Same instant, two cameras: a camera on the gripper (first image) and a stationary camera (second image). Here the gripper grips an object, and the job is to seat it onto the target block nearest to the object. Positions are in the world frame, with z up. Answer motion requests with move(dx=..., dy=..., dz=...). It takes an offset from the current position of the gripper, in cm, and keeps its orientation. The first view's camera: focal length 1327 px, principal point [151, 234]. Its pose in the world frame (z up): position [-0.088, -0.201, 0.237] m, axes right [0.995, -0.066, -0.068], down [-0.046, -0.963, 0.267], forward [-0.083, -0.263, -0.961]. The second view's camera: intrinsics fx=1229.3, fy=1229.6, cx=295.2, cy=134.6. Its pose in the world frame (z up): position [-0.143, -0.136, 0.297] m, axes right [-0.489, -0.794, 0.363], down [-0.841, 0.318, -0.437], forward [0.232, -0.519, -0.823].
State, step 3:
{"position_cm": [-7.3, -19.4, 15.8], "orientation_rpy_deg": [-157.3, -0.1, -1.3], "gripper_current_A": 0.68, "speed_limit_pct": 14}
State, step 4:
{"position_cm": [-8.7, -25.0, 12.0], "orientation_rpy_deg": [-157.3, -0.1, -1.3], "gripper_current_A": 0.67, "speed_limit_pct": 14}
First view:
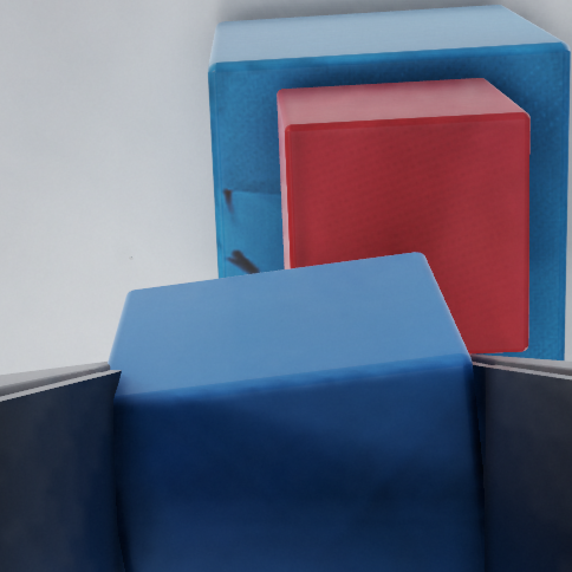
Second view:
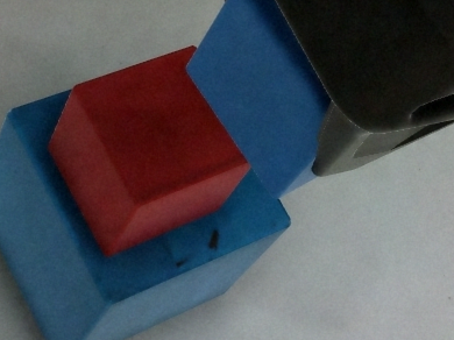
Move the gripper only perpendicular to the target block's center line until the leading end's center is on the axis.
move(dx=1.5, dy=0.8, dz=0.0)

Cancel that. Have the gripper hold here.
move(dx=0.0, dy=0.0, dz=0.0)

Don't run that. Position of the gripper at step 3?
[-7.3, -19.4, 15.8]

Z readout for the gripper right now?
12.0 cm
